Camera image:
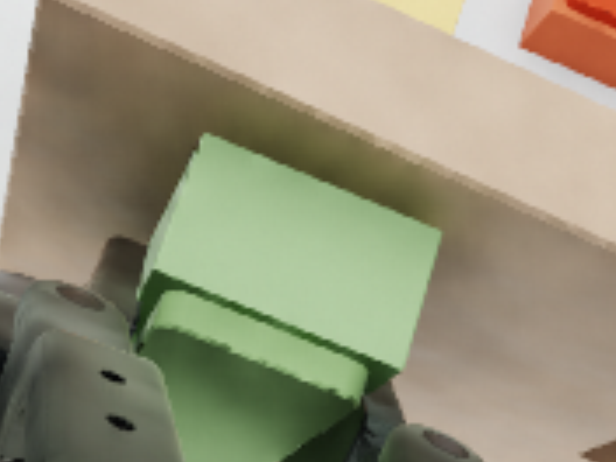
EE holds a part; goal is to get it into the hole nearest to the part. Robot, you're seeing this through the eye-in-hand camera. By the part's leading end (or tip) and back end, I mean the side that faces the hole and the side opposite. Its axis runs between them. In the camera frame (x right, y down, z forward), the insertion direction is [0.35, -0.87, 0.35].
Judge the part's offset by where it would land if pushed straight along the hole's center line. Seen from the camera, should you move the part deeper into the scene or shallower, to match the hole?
Deeper
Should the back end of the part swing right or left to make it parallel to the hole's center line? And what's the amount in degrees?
Left, 2°
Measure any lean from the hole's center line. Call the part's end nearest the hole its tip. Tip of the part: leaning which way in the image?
Left
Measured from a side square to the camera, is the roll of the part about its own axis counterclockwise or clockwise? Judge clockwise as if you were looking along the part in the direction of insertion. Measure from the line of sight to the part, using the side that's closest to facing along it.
Clockwise
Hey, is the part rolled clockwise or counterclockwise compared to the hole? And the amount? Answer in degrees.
0°
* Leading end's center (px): (254, 273)
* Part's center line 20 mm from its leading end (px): (212, 396)
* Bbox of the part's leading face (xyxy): [118, 131, 444, 371]
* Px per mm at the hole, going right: 6.6
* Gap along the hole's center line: 0.002 m
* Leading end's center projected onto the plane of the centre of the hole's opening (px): (258, 263)
